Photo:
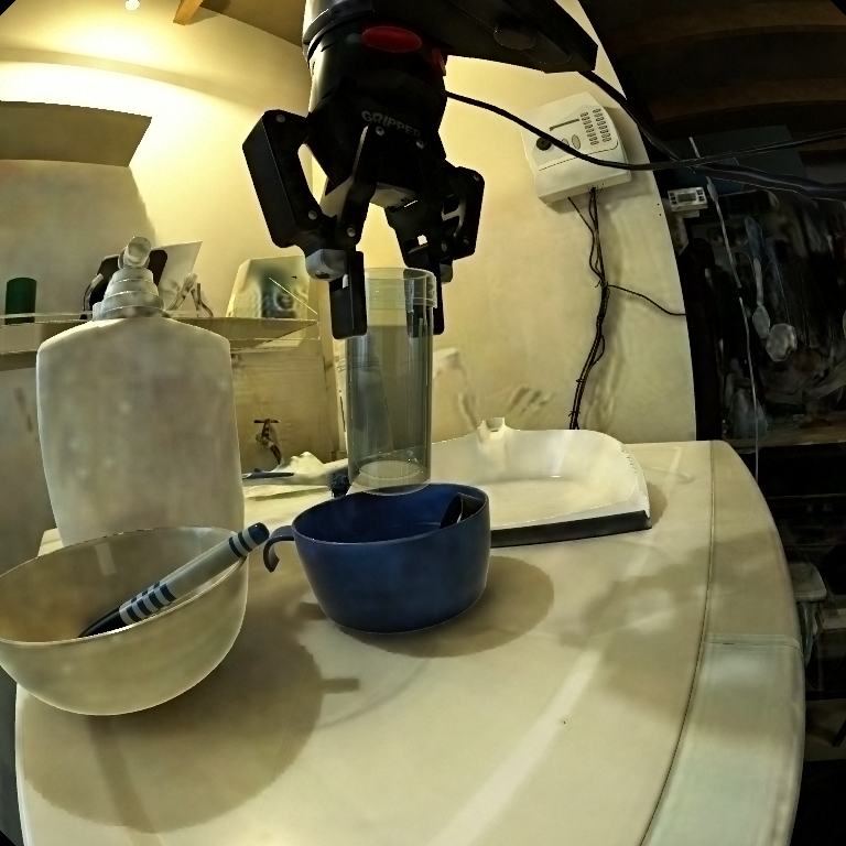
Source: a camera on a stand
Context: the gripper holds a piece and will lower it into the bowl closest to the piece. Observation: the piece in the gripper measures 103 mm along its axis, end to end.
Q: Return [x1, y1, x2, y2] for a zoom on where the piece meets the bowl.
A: [190, 180, 620, 610]
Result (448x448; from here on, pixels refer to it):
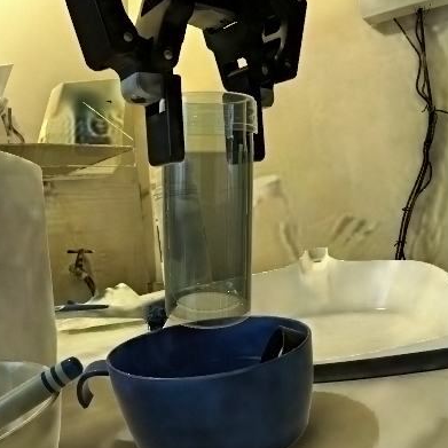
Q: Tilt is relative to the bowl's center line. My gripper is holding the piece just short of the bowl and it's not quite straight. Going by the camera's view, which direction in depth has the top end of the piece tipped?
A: Toward the camera
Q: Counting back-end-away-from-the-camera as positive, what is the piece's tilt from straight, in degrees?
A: -10 degrees
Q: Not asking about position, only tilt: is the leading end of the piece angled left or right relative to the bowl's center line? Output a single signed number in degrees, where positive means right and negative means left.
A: -7
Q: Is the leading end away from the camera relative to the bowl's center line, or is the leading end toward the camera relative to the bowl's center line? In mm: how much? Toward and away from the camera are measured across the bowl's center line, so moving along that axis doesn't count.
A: Hard to tell from this view: probably between 8 mm toward and 2 mm away. A closer look or another angle would help.
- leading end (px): (208, 313)
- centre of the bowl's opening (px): (207, 341)
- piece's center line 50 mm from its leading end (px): (207, 212)
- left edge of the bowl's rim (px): (109, 353)
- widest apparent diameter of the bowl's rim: 201 px
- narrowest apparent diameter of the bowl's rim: 54 px
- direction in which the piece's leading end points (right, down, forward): [-0.01, 0.98, 0.22]
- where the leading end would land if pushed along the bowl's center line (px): (213, 343)
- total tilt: 12 degrees
